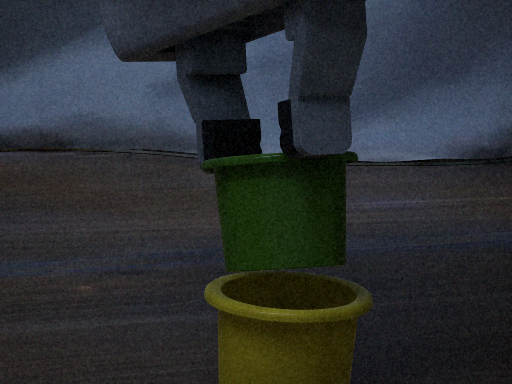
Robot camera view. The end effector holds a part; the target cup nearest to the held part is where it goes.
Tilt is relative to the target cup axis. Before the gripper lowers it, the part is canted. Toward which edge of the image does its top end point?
Left
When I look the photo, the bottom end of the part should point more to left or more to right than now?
left
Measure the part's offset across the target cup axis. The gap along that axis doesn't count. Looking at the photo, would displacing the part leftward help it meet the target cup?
No
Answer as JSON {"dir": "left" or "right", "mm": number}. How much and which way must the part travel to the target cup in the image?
{"dir": "right", "mm": 1.4}
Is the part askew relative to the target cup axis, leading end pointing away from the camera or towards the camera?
towards
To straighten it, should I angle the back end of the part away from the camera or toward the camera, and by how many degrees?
Toward the camera, 13.3 degrees
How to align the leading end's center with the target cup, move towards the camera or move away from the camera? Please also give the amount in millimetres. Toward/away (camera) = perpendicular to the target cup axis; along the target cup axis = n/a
away, 1.3 mm
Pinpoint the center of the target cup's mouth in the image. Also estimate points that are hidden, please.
(289, 290)
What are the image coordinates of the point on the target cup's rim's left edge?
(220, 286)
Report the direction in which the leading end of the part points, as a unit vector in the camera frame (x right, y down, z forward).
[0.06, 1.00, -0.03]
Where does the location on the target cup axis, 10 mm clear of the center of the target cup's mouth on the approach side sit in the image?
(290, 260)
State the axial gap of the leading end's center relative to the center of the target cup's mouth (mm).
7.7 mm
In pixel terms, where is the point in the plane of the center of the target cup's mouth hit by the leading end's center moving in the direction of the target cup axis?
(284, 291)
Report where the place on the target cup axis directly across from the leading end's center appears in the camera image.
(290, 267)
